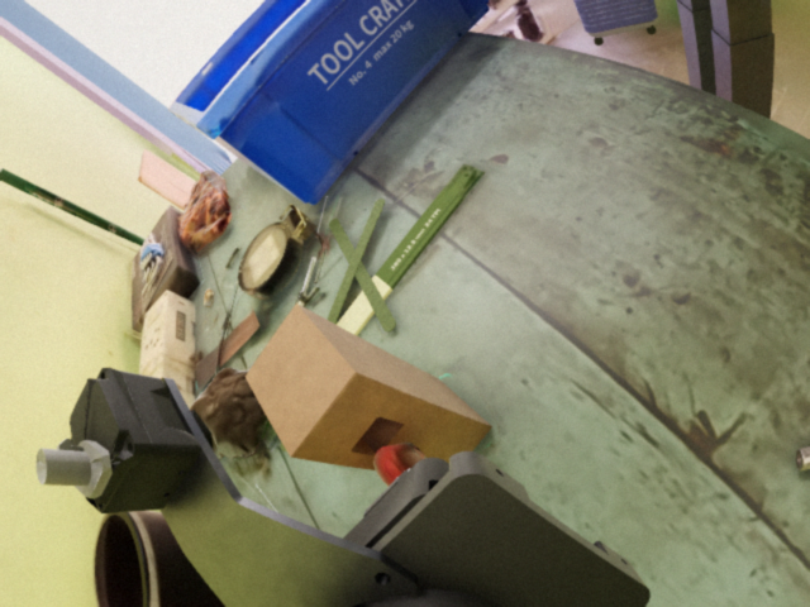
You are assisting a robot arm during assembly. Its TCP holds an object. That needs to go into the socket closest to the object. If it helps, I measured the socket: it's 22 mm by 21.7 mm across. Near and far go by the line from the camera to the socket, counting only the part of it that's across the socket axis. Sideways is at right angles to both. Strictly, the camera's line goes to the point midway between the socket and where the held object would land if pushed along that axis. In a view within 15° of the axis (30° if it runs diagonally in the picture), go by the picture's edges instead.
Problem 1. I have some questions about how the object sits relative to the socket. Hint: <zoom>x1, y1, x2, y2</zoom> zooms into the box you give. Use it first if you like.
<zoom>310, 380, 440, 510</zoom>
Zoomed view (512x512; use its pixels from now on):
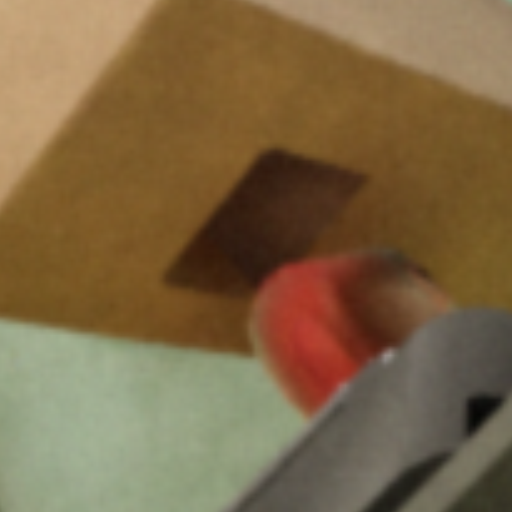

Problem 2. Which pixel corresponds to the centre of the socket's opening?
(266,229)

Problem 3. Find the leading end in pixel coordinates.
(301,275)

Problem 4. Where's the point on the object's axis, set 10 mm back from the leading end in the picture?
(352,333)

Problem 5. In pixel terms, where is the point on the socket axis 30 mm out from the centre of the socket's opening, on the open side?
(415,401)

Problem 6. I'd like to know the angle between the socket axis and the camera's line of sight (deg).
59°

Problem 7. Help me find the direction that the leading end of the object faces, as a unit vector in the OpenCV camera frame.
[-0.63, -0.55, 0.55]

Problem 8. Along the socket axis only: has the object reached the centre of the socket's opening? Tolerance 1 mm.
No

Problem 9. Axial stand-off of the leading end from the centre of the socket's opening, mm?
4.4 mm

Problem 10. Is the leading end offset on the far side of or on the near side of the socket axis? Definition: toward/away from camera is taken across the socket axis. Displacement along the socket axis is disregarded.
Far side

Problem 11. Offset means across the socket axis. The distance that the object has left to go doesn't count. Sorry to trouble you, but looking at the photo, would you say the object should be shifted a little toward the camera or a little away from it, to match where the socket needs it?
toward

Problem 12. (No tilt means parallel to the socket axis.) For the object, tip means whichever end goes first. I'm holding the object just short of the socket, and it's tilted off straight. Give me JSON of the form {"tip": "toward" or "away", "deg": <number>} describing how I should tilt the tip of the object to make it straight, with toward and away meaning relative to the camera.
{"tip": "away", "deg": 9}

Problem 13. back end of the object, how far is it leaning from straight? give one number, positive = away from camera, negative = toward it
+9°

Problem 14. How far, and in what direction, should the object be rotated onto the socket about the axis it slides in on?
12 degrees clockwise

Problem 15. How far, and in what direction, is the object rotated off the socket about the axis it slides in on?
12 degrees counterclockwise

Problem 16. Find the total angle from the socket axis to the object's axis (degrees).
9°
